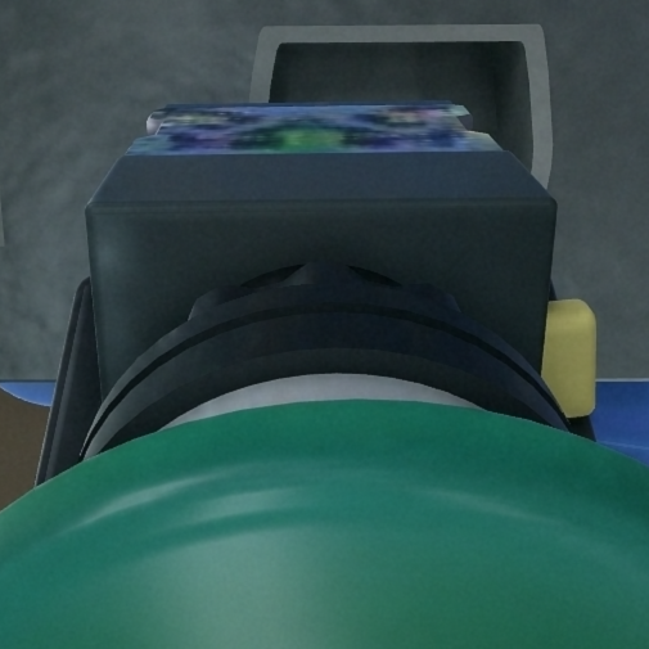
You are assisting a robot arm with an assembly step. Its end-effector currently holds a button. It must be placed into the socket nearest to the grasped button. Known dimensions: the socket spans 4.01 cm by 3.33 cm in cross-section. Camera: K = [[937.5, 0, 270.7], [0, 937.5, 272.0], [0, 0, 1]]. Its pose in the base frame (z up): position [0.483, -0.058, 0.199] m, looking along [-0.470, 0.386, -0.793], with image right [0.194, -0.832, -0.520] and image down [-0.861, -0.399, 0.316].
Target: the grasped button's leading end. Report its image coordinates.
(307, 227)
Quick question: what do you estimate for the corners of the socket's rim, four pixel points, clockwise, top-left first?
(261, 43), (540, 40), (525, 264), (263, 265)
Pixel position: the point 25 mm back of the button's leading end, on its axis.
(314, 320)
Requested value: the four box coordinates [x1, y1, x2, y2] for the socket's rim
[261, 40, 540, 265]
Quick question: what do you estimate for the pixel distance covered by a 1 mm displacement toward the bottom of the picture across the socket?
6.7
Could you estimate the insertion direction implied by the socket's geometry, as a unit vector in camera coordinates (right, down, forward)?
[0.01, -0.27, 0.96]
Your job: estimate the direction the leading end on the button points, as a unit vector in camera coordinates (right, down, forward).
[0.01, -0.36, 0.93]
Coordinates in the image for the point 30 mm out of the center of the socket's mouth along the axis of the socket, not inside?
(426, 196)
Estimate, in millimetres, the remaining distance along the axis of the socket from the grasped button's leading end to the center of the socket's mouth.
Unclear from nearly end-on: probably 34 to 50 mm. A side view would help.
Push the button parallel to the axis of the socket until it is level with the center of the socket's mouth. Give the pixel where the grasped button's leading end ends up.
(301, 169)
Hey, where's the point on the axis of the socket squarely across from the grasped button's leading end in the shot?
(437, 210)
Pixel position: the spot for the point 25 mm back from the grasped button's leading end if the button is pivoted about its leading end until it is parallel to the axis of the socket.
(315, 294)
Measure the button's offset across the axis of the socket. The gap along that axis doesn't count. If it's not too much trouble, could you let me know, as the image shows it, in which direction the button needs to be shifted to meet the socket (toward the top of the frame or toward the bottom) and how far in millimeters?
Toward the top of the frame, 2.0 mm
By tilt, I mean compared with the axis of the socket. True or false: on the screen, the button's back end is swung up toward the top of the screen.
False
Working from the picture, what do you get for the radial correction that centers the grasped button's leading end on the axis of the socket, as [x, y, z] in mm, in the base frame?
[4.7, -11.4, -7.4]
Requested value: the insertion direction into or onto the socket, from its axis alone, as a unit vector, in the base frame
[-0.21, 0.47, -0.86]
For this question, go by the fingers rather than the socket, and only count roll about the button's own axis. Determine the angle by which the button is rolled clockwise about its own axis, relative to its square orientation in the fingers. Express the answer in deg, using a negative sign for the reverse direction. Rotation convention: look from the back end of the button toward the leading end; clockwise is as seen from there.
+1
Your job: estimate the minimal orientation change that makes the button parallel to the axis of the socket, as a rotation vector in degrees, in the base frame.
[-1, 5, 3]
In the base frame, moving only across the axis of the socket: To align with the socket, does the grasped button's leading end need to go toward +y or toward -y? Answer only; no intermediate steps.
-y
